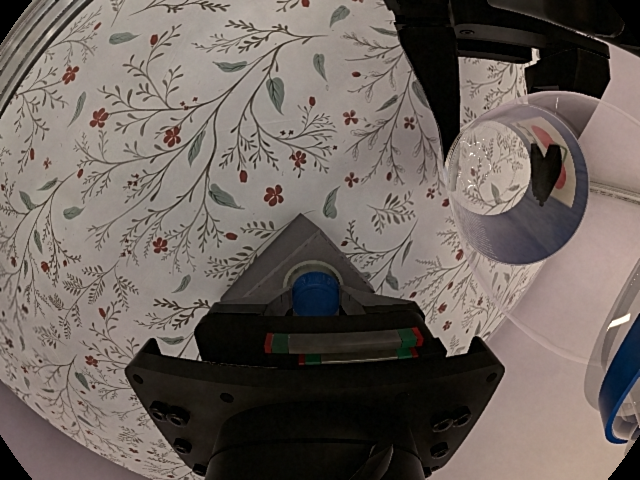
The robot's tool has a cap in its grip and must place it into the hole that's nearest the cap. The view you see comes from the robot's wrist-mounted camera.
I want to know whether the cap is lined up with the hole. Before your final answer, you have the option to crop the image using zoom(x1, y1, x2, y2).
zoom(270, 230, 390, 350)
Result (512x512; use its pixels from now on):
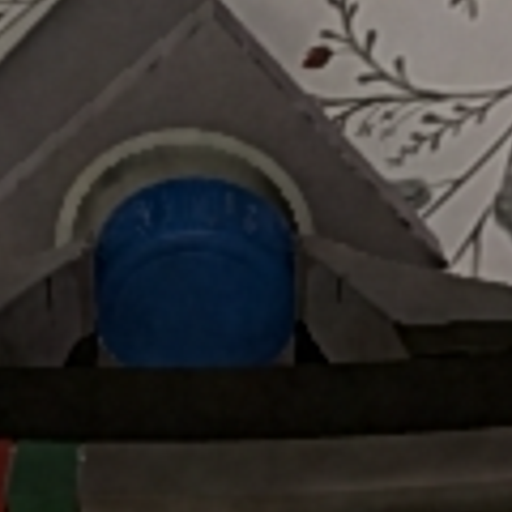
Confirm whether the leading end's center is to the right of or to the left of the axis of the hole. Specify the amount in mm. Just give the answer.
right, 1.7 mm
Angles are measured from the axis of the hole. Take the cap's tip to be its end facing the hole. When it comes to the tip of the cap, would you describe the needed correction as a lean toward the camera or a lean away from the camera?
Away
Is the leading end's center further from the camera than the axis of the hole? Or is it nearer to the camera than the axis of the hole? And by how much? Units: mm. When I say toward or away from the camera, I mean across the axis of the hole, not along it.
further, 0.1 mm
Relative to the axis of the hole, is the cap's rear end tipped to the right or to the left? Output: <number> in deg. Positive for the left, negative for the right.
-1
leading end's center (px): (195,263)
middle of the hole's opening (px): (184,250)
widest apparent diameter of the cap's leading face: 206 px
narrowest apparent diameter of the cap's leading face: 164 px
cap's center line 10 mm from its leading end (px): (194,305)
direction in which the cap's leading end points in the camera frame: [0.00, -0.42, 0.91]
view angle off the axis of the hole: 27°
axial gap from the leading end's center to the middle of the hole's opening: 3.6 mm
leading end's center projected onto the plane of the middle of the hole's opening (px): (196,252)
